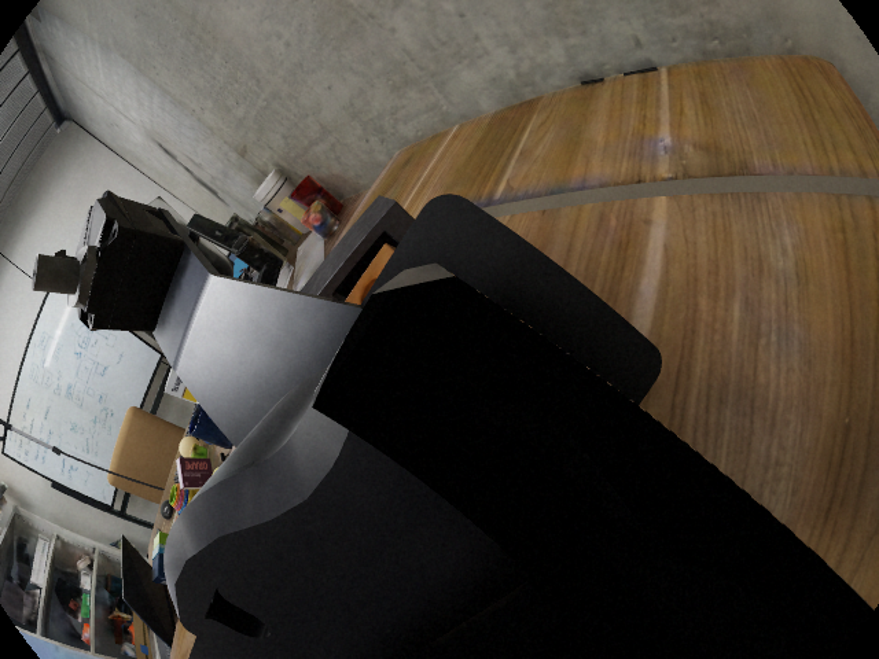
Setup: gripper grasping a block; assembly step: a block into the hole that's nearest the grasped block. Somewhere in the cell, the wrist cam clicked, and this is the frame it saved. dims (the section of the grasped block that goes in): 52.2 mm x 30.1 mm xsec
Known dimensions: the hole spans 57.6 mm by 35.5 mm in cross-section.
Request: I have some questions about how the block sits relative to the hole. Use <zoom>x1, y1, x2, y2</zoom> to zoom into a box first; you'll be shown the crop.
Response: <zoom>290, 200, 440, 350</zoom>
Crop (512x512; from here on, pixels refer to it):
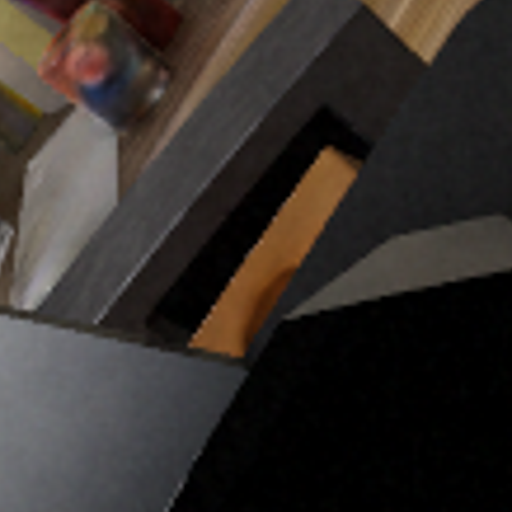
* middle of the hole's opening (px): [298, 259]
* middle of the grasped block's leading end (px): [312, 277]
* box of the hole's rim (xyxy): [141, 94, 447, 413]
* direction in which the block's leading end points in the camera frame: [-0.44, -0.52, 0.73]
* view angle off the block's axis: 31°
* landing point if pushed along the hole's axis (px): [308, 273]
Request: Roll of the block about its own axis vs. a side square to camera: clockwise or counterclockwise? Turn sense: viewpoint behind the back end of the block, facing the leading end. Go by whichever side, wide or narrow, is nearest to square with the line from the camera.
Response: counterclockwise
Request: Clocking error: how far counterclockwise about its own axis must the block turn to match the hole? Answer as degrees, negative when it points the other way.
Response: -8
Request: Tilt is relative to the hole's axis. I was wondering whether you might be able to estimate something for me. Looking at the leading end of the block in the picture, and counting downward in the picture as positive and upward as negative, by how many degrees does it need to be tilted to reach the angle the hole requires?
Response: +5°
